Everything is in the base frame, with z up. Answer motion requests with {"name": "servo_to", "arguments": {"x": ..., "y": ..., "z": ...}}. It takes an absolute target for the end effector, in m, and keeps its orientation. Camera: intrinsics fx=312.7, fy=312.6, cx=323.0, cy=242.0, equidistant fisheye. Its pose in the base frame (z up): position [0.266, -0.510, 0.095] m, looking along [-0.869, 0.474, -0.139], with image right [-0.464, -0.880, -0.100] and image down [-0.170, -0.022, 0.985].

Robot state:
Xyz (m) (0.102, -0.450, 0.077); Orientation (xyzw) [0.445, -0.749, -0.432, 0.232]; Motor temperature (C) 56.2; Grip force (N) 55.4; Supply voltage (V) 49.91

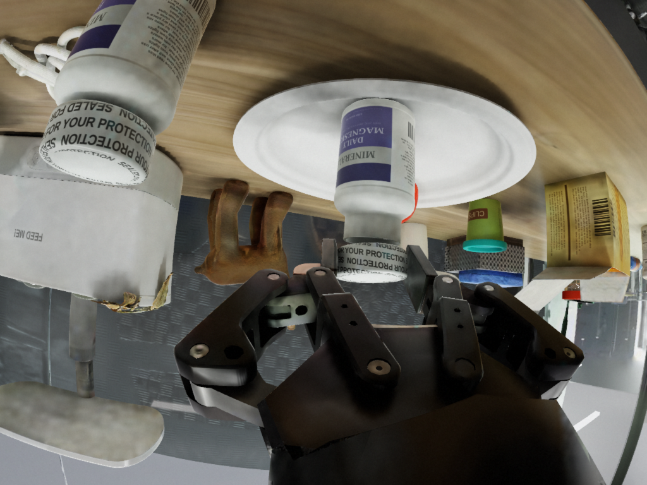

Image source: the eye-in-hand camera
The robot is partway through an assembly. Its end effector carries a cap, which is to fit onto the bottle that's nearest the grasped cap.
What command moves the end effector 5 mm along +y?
{"name": "servo_to", "arguments": {"x": 0.102, "y": -0.445, "z": 0.077}}
